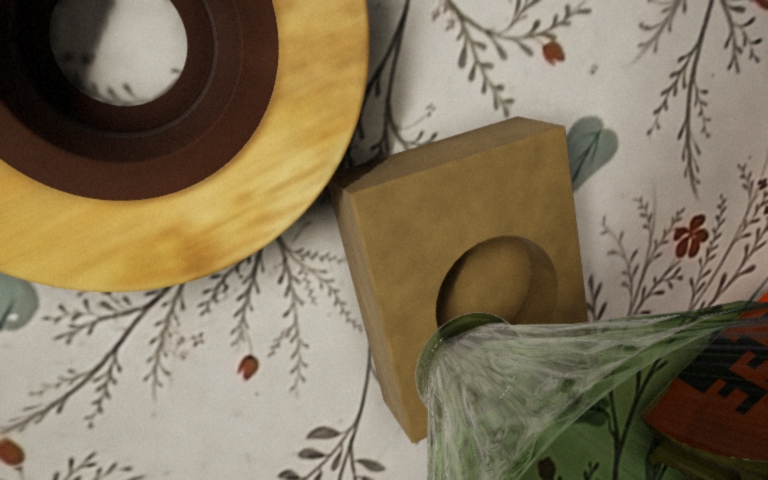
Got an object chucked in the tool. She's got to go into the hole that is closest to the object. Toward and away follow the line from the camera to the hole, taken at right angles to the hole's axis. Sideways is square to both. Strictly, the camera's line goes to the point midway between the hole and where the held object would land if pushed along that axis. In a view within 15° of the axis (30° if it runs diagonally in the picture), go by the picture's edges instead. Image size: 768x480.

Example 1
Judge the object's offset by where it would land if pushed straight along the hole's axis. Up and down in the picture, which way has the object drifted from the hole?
Down

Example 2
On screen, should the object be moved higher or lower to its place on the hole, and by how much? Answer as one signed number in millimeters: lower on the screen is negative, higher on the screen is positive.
+17.7 mm
